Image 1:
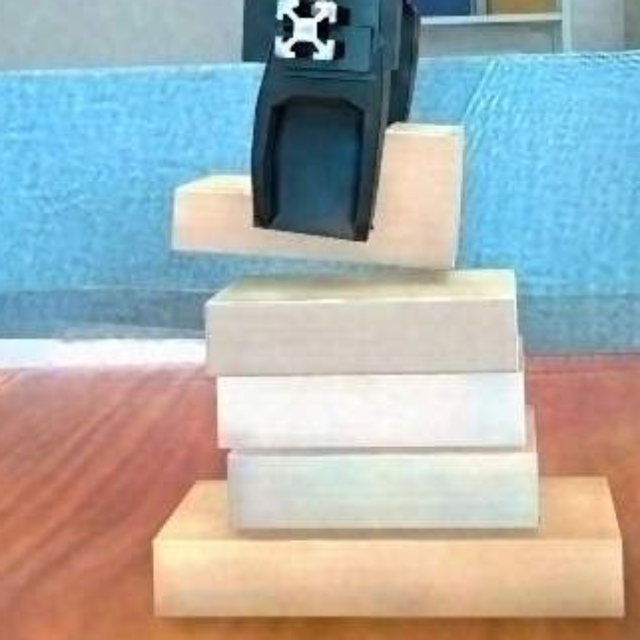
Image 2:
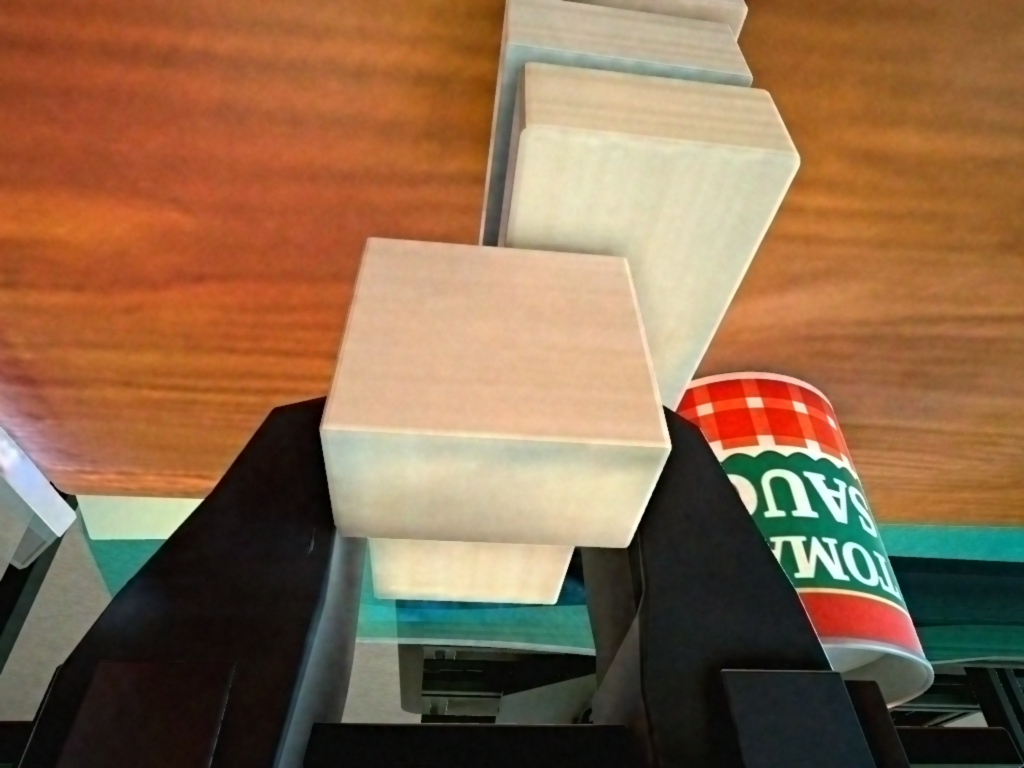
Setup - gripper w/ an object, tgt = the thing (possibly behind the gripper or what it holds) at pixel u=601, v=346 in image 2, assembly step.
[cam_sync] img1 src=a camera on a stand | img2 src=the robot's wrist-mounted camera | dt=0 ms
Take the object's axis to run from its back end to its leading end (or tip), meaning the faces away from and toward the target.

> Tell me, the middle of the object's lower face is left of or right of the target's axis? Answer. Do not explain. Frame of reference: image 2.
left
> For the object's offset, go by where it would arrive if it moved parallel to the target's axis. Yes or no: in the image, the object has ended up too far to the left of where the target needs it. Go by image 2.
Yes
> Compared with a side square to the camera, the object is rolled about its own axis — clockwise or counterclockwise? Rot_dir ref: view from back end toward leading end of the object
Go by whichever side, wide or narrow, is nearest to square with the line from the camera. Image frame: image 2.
clockwise
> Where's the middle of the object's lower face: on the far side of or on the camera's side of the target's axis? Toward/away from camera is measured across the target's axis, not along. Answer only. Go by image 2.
far side
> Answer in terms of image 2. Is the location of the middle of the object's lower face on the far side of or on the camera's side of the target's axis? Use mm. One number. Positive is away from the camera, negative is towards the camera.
9
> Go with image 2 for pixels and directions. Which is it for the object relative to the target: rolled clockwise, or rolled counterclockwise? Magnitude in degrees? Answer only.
counterclockwise, 1°
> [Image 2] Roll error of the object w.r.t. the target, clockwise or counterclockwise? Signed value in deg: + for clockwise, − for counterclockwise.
-1
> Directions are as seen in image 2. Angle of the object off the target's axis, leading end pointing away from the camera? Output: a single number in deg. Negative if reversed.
5
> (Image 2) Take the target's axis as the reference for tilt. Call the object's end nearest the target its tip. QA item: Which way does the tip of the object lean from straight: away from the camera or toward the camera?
The tip leans 5° away from the camera.
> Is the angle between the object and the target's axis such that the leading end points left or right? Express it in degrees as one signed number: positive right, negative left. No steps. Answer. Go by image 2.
-1
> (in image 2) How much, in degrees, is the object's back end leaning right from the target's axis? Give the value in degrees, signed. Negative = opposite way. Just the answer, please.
1
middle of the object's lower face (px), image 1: [321, 248]
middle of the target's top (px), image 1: [367, 283]
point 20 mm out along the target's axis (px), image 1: [365, 187]
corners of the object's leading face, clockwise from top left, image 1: [169, 251], [207, 229], [458, 245], [453, 270]
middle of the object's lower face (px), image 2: [480, 419]
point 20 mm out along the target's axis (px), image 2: [616, 471]
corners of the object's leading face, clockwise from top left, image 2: [365, 233], [629, 254], [551, 534], [383, 527]
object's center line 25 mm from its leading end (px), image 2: [476, 579]
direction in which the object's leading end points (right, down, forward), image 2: [-0.02, -0.72, 0.70]
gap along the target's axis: 5 mm
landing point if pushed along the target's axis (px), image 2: [481, 393]
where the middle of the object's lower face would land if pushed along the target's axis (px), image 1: [322, 270]
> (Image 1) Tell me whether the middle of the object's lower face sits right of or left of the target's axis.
left
